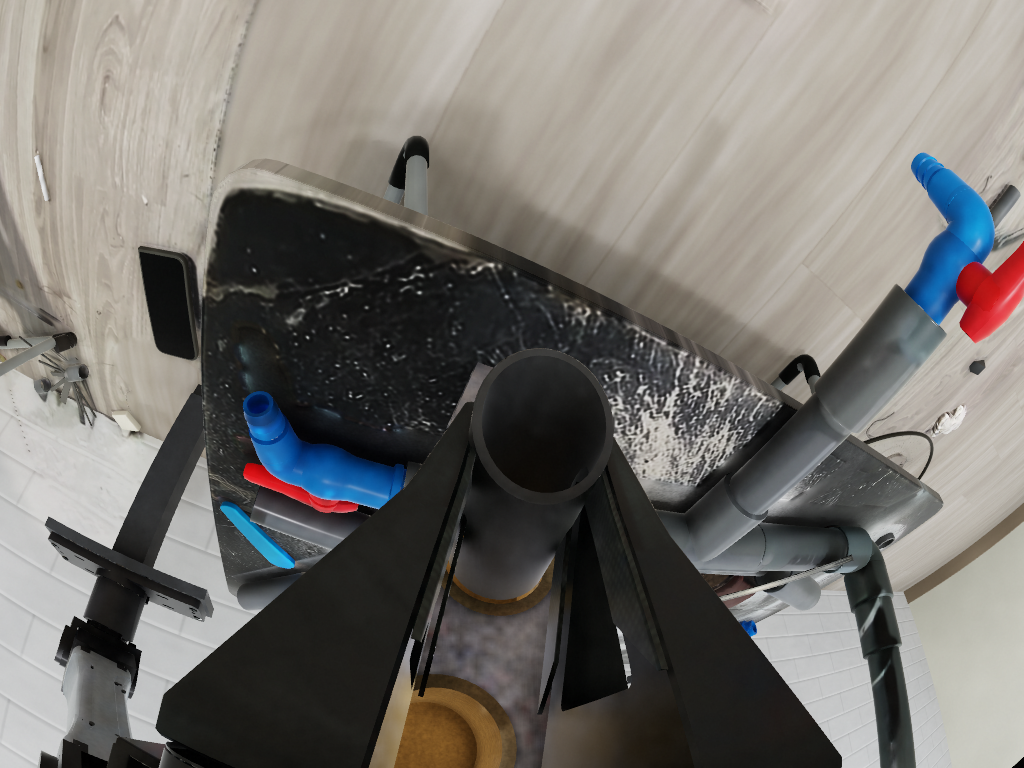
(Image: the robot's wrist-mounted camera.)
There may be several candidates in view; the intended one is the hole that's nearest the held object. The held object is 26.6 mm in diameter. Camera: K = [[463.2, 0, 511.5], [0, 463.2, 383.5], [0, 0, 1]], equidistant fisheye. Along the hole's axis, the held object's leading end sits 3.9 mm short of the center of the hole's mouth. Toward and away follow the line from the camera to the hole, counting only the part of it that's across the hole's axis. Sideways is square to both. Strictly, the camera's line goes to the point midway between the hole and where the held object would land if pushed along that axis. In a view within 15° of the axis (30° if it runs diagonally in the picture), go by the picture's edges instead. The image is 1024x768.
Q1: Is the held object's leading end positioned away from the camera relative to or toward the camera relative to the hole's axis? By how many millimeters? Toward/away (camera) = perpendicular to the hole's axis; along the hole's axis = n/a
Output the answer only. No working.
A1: toward, 1.7 mm
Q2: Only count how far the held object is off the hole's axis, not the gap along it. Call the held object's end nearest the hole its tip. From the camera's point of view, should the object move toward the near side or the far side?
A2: Toward the far side.
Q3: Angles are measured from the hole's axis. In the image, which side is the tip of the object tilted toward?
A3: Right
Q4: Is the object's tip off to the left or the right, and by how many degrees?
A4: The right, 4°
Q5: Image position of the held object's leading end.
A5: [497, 554]
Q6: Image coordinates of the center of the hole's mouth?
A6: [495, 554]
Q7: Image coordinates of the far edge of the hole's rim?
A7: [515, 516]
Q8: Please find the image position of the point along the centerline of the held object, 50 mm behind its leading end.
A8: [541, 433]
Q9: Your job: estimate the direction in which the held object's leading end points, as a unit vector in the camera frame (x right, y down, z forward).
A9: [-0.19, 0.73, 0.66]
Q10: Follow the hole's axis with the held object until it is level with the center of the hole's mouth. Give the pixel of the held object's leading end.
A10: [494, 560]
